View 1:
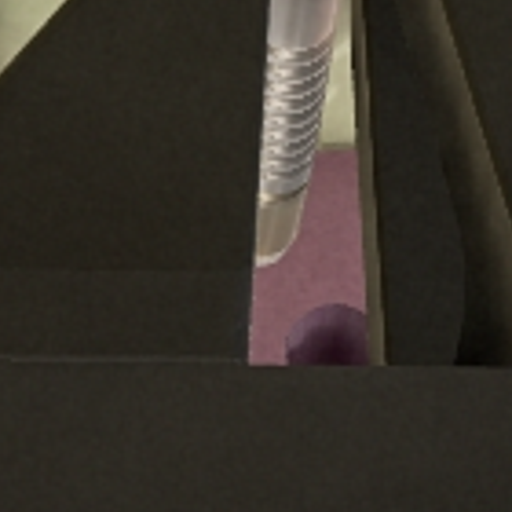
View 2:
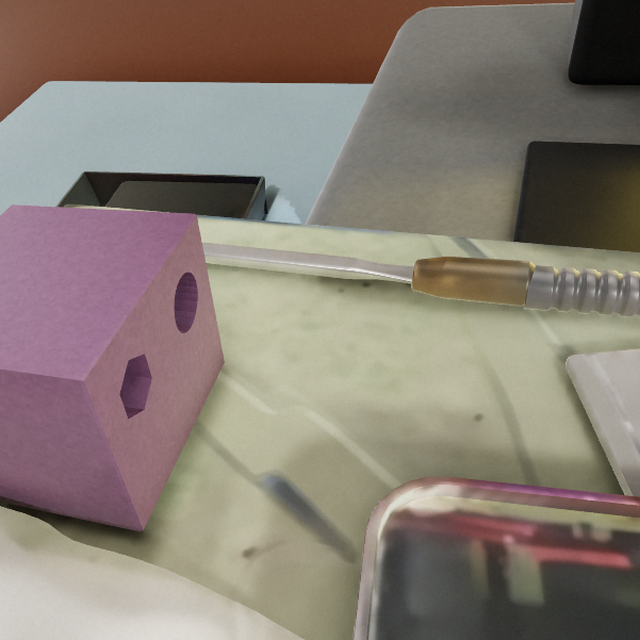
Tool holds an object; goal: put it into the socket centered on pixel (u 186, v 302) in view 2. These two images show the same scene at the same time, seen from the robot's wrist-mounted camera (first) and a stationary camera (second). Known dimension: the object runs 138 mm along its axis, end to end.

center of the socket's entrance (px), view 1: (333, 349)
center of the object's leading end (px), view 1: (259, 241)
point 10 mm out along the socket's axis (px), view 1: (339, 320)
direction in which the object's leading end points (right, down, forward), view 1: [-0.08, 0.44, 0.90]
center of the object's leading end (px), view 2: (413, 274)
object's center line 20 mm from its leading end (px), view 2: (528, 283)
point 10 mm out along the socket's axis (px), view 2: (233, 307)
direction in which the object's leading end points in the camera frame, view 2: [-0.94, -0.12, 0.31]
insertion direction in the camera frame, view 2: [-0.95, -0.12, 0.30]
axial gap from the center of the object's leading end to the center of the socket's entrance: 42.5 mm
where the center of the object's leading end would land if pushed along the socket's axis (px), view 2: (203, 259)
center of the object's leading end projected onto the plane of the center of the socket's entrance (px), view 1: (244, 374)
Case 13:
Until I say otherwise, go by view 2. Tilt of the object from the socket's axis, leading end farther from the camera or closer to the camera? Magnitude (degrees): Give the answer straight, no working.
1° farther
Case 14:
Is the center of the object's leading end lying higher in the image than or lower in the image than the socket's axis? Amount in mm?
8.9 mm higher
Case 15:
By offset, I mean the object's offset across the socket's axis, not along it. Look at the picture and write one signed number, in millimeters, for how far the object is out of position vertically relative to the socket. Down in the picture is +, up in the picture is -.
-8.9 mm
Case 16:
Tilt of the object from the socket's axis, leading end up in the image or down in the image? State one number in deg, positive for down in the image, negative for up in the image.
0
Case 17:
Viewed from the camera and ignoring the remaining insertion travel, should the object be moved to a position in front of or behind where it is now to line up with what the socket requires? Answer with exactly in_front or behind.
in_front
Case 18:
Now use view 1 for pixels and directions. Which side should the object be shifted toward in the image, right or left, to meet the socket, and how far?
Right, 10.3 mm
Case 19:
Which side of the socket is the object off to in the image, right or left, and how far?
Left, 10.3 mm
